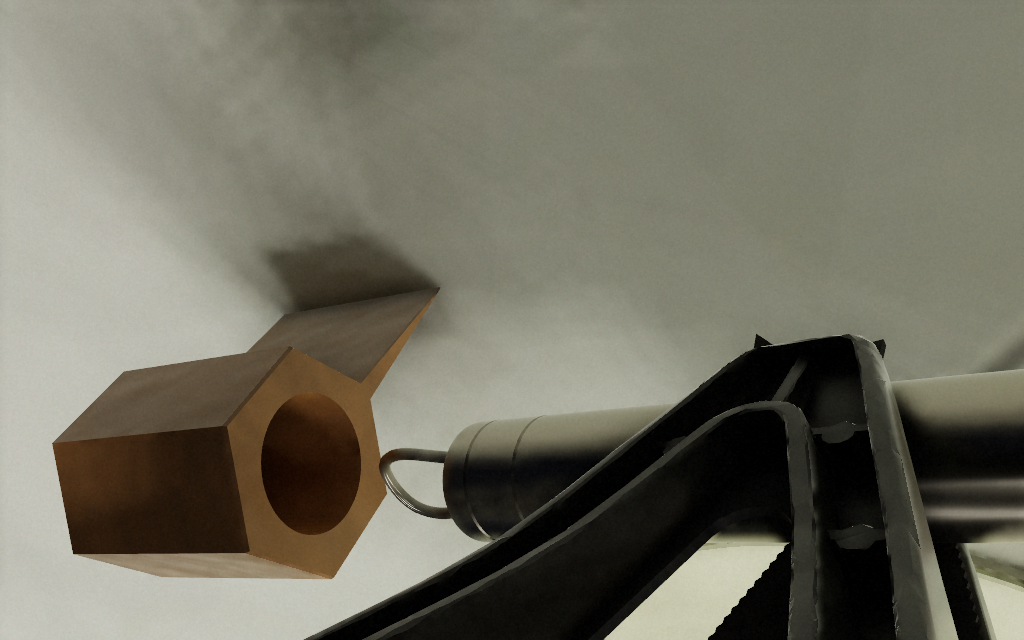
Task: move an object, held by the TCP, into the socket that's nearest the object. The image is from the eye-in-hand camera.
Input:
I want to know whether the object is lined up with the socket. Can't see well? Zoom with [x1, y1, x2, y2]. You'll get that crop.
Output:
[80, 40, 680, 640]
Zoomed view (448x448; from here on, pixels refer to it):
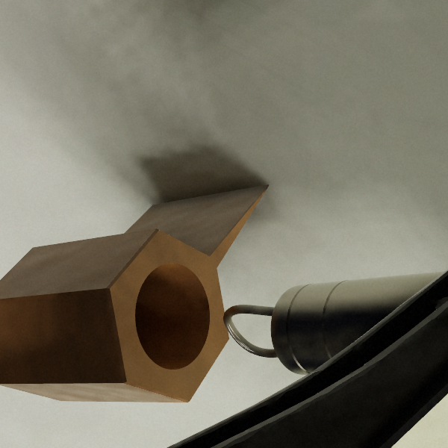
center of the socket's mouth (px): (174, 315)
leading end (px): (231, 332)
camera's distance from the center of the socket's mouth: 15.0 cm
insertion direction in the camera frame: [-0.84, 0.12, 0.54]
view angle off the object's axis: 43 degrees
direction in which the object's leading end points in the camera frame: [-0.76, 0.14, 0.63]
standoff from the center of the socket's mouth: 9.8 mm
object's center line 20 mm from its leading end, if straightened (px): (321, 328)
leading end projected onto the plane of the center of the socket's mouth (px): (191, 334)
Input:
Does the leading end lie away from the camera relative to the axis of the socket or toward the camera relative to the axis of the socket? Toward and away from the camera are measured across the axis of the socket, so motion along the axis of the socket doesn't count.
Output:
away
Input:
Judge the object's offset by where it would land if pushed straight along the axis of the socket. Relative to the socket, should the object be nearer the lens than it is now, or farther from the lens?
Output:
Nearer
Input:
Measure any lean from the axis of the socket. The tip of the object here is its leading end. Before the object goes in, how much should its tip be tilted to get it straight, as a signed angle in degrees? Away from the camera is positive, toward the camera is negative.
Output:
-7°
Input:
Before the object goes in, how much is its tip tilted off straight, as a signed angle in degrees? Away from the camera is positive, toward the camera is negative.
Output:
+7°
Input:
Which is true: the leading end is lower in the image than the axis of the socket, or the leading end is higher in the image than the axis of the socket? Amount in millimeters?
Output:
3.8 mm lower
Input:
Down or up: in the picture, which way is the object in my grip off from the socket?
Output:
down
